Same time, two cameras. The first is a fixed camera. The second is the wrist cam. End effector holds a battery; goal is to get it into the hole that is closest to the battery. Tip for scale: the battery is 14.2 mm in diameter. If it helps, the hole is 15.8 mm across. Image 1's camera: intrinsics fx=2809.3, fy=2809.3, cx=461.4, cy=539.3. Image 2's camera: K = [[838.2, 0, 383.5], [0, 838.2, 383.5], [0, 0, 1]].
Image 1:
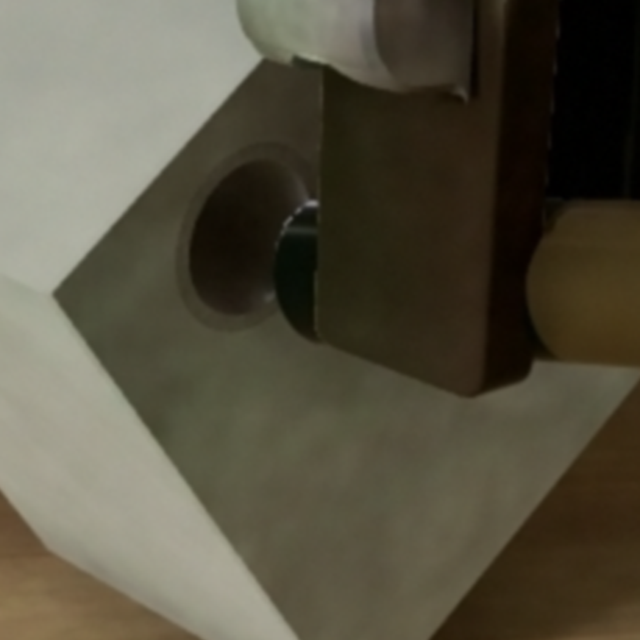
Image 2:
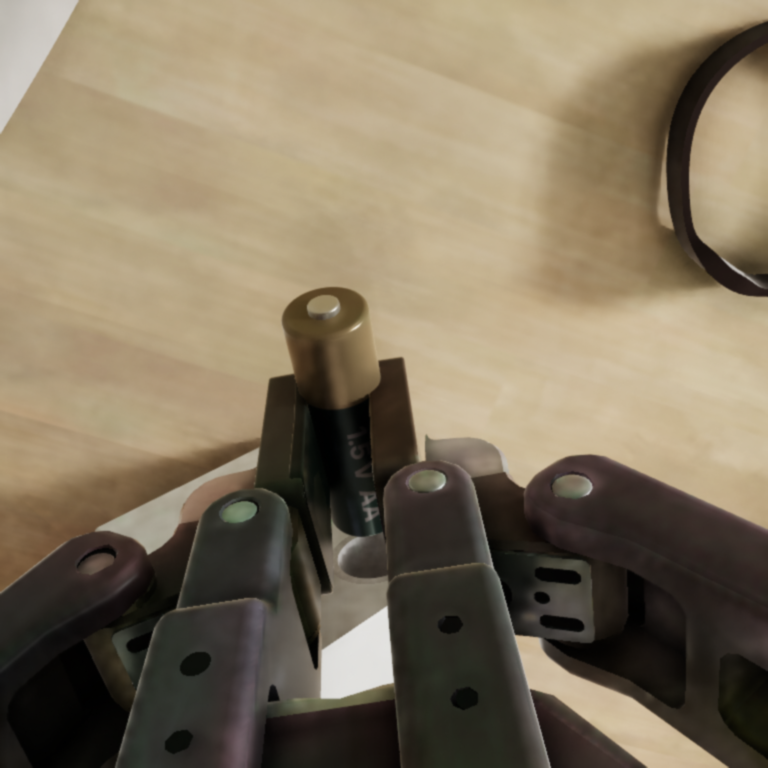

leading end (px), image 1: (322, 270)
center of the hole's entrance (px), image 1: (250, 238)
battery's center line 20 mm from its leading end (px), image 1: (469, 277)
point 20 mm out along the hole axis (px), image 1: (396, 302)
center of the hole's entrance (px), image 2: (376, 553)
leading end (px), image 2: (366, 512)
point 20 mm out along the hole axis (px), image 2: (358, 468)
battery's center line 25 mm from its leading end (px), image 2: (347, 419)
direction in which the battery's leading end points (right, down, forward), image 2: [0.12, 0.75, 0.65]
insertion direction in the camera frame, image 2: [0.17, 0.90, 0.40]
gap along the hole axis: 10 mm
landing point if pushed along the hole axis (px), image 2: (375, 553)
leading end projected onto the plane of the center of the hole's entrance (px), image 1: (252, 239)
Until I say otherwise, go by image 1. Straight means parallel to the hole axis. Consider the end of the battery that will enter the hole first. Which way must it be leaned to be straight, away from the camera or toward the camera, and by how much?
Toward the camera, 9°
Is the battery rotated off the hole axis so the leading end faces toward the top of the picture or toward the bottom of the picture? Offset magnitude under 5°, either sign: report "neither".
down
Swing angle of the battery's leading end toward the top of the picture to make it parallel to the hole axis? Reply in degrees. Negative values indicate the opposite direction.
14
